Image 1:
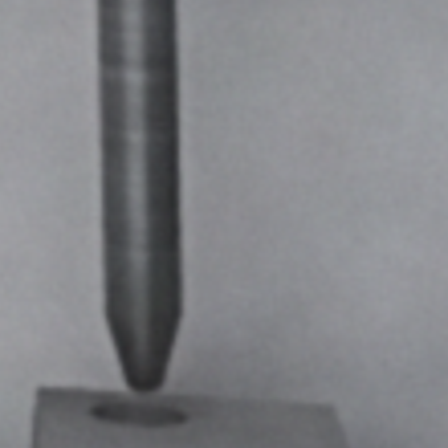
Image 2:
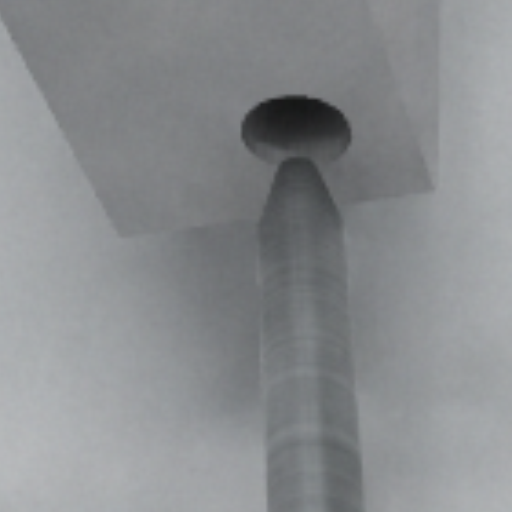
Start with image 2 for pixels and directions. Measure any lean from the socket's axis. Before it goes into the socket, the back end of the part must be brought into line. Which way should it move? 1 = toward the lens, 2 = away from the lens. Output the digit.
2

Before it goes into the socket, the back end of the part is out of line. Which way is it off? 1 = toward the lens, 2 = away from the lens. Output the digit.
1

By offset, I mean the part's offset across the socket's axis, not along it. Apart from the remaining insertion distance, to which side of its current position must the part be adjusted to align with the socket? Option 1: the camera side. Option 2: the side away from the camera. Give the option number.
1

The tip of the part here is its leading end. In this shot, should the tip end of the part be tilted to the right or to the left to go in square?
It should be tilted to the right.

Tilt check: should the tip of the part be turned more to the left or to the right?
right
